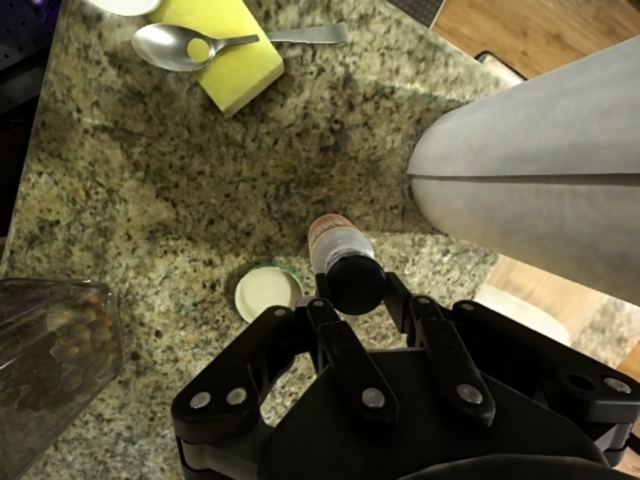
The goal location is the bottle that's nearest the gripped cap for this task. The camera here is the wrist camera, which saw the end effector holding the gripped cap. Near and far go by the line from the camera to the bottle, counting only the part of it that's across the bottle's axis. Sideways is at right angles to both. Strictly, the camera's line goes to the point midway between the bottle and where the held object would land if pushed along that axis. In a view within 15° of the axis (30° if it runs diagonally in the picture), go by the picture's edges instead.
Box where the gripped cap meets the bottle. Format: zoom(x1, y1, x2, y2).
zoom(300, 210, 400, 310)
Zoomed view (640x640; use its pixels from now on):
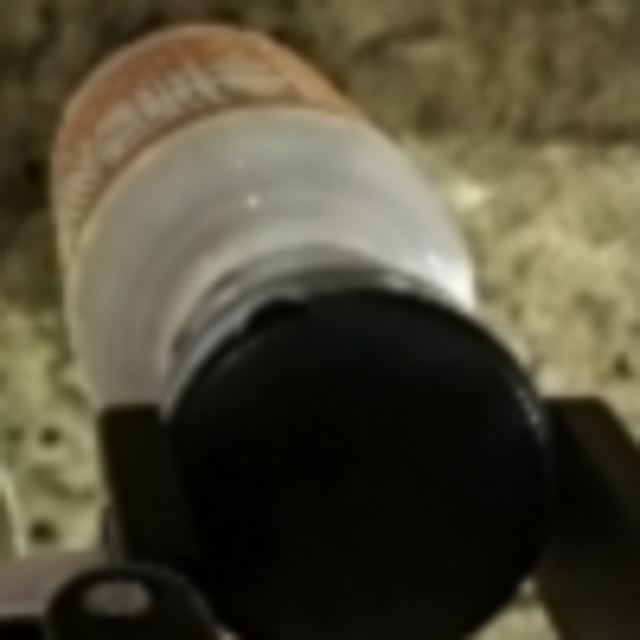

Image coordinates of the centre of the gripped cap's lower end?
(337, 445)

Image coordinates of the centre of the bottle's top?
(309, 384)

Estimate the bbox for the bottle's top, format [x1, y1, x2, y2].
[164, 243, 451, 519]

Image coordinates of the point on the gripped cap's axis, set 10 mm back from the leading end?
(353, 478)

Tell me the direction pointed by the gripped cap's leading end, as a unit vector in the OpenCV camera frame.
[-0.03, -0.18, 0.98]

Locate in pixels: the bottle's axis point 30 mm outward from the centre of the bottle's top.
(369, 502)

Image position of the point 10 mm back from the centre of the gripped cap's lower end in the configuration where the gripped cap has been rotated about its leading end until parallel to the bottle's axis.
(357, 484)

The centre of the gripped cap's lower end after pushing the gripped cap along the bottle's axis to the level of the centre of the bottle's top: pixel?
(327, 425)

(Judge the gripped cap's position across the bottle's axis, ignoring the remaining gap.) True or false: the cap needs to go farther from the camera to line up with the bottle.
False

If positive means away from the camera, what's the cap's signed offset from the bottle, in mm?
+5 mm

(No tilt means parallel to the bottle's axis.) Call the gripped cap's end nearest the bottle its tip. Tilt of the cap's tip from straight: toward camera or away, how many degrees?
Away, 4°

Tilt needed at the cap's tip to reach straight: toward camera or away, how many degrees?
Toward, 4°

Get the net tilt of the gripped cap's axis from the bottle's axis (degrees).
4
